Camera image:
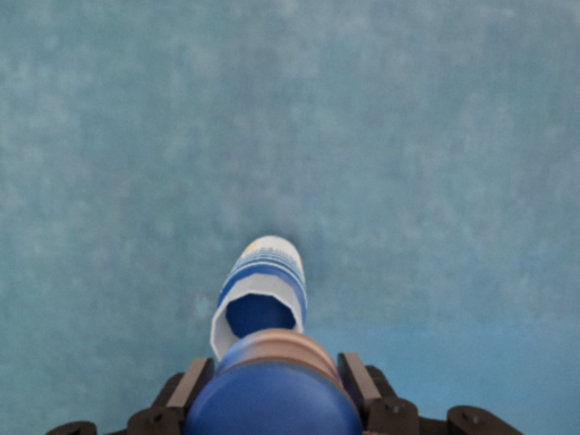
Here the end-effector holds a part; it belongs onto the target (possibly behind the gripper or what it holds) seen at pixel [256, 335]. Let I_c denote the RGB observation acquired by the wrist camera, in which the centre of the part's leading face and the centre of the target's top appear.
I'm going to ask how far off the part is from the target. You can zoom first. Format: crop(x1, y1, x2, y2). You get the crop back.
crop(150, 175, 410, 435)
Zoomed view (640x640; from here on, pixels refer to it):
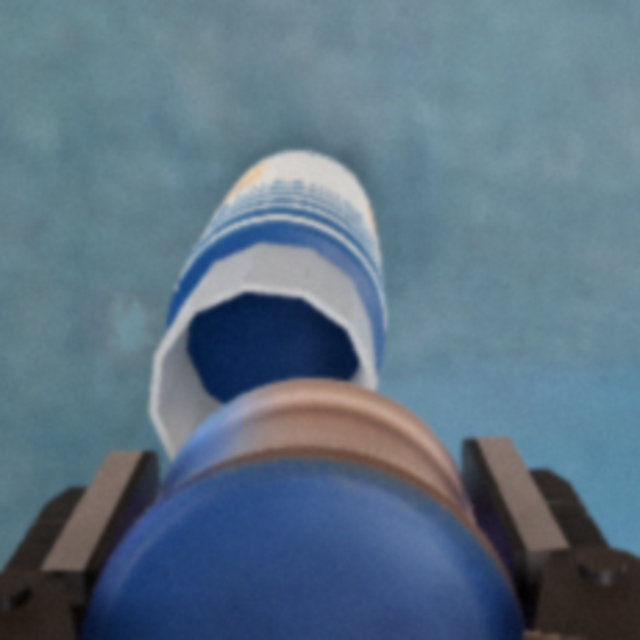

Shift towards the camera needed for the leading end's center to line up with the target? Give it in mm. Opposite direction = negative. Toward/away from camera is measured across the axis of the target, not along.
+8.2

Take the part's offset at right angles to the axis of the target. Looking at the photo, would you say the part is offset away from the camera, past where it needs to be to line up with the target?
Yes

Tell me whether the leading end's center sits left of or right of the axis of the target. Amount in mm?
Right, 10.7 mm

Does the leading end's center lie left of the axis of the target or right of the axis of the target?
Right

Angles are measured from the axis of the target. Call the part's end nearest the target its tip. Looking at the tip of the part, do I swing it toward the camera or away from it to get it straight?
Toward

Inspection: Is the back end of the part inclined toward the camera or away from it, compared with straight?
The back end is inclined 4.8° toward the camera.

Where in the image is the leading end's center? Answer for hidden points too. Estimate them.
x=313, y=541

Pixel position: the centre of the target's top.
x=263, y=395

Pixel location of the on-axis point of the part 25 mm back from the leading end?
x=307, y=629

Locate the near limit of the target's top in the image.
x=276, y=283

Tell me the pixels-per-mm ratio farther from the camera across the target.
5.5

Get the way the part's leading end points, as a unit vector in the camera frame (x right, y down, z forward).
[0.00, 0.02, 1.00]

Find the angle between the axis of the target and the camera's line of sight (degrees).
20.6°

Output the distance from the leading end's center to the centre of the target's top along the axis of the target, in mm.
33.0 mm

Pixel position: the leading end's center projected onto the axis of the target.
x=246, y=478

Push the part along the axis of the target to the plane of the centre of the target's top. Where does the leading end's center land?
x=317, y=447
